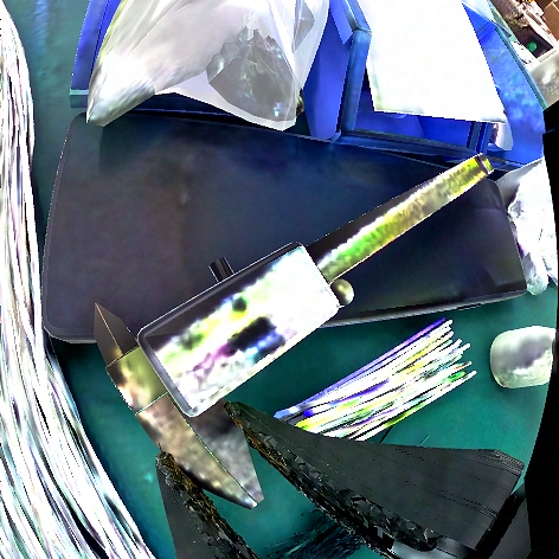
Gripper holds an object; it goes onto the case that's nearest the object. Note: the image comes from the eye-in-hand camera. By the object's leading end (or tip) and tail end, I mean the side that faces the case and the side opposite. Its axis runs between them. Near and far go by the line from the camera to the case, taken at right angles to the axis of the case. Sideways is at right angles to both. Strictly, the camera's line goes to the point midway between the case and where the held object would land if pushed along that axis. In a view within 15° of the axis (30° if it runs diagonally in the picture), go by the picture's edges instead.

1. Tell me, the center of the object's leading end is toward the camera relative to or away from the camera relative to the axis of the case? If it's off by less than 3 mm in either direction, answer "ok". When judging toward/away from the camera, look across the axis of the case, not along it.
Toward
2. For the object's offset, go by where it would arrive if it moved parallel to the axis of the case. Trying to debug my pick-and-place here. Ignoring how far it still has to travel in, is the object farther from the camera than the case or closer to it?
Closer
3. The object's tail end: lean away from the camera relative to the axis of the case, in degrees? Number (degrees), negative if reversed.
0
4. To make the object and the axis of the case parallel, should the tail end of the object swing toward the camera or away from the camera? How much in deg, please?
0°
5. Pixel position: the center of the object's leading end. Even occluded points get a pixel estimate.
(388, 234)
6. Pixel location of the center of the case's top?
(363, 220)
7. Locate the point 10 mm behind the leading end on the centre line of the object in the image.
(401, 226)
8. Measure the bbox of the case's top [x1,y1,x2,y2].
[40, 109, 530, 335]
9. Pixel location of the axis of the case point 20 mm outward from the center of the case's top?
(385, 205)
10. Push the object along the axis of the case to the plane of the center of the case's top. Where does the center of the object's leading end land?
(359, 251)
